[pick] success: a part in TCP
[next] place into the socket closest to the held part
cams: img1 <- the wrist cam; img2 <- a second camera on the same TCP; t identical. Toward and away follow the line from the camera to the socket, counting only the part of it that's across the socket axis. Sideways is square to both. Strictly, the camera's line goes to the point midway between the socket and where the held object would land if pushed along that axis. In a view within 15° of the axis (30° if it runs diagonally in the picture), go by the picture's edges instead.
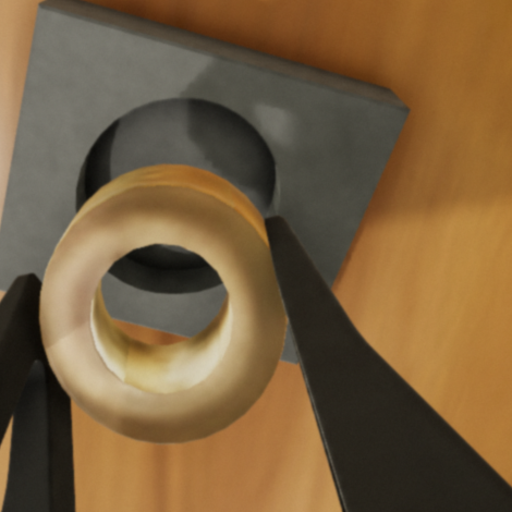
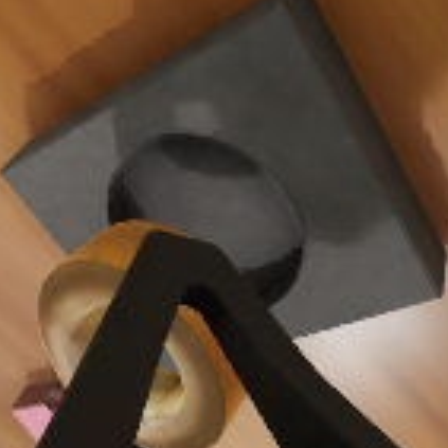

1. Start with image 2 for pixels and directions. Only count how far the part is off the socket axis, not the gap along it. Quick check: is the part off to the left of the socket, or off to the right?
It's off to the right.
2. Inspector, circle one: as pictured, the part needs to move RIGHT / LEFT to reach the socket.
Left
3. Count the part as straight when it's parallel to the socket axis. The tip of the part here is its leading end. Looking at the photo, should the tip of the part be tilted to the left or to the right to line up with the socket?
To the left.
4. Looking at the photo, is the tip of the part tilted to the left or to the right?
To the right.
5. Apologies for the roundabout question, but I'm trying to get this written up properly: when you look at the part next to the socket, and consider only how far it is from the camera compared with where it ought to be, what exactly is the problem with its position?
It's too far from the camera
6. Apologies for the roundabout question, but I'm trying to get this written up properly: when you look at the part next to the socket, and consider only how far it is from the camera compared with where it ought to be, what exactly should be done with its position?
Move it closer to the camera
